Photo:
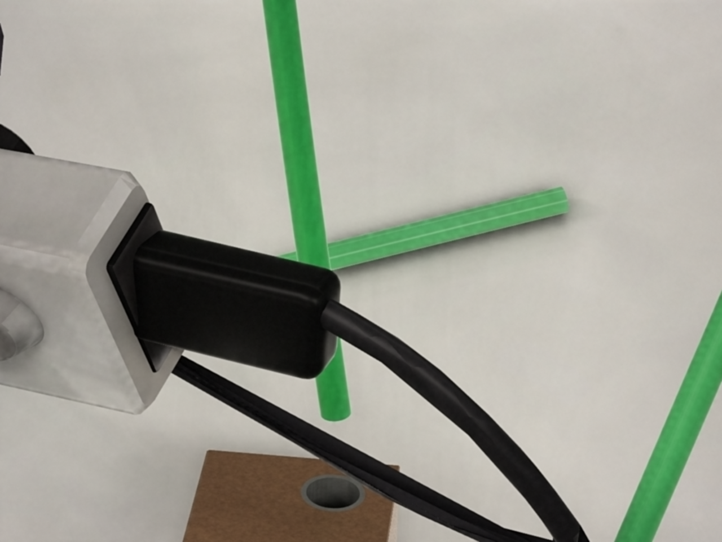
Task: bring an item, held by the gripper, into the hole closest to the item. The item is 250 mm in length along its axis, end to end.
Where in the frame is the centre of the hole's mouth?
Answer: (333, 492)
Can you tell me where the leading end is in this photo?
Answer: (335, 412)
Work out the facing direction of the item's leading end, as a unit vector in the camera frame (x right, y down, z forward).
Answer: [0.10, 0.86, 0.50]
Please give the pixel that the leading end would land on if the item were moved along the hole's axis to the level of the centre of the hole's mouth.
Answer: (333, 487)
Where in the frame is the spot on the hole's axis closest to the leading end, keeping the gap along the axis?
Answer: (335, 417)
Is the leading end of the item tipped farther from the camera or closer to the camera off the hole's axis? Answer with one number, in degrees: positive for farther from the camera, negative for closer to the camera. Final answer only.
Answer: 0
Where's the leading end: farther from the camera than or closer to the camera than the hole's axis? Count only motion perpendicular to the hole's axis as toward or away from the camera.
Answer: farther
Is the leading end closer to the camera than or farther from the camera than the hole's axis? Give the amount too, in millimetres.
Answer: farther, 2 mm
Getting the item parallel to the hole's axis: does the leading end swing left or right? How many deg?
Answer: left, 7°
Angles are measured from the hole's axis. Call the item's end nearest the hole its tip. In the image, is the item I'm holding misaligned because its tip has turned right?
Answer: Yes
